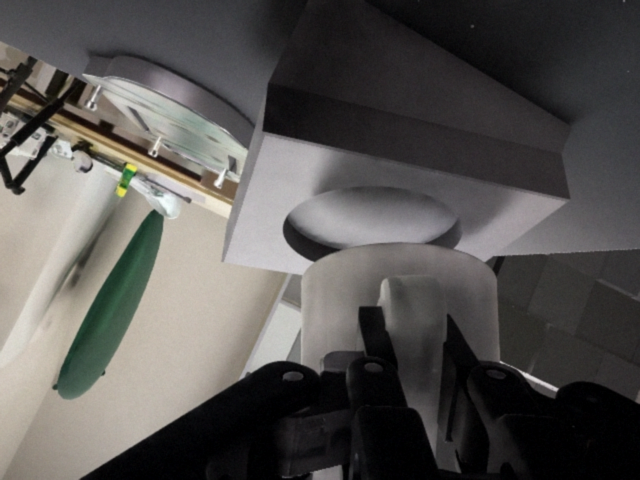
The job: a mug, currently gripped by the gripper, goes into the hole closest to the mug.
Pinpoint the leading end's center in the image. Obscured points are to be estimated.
[396, 284]
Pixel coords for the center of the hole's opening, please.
[371, 235]
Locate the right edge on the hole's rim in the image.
[462, 234]
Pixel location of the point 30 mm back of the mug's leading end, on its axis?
[397, 351]
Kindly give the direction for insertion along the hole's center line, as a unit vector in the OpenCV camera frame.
[0.05, -0.88, 0.46]
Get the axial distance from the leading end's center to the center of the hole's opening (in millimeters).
32.1 mm
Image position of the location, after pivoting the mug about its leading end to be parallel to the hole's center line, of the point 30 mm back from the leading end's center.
[397, 350]
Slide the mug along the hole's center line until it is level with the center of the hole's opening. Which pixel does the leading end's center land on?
[395, 221]
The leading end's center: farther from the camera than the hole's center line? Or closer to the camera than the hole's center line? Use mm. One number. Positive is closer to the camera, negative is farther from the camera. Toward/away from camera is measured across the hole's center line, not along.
14.1
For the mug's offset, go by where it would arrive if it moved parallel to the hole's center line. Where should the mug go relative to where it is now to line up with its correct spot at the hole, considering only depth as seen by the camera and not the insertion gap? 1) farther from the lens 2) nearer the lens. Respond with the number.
1
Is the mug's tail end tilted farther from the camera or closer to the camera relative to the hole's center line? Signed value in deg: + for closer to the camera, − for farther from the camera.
-1
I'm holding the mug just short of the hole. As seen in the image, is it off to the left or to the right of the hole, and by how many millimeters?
To the right, 11.5 mm
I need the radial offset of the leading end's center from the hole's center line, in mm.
18.2 mm
